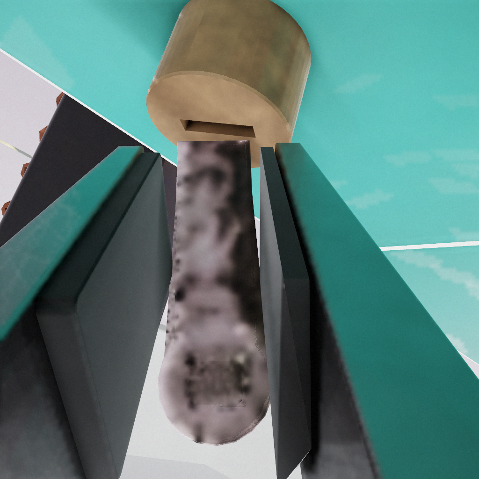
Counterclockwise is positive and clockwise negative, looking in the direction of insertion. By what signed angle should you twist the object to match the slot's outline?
+13°
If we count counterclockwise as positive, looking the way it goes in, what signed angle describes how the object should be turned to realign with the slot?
13°
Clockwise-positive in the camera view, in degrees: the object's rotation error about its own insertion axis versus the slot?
13°
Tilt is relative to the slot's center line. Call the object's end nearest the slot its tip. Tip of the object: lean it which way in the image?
Right
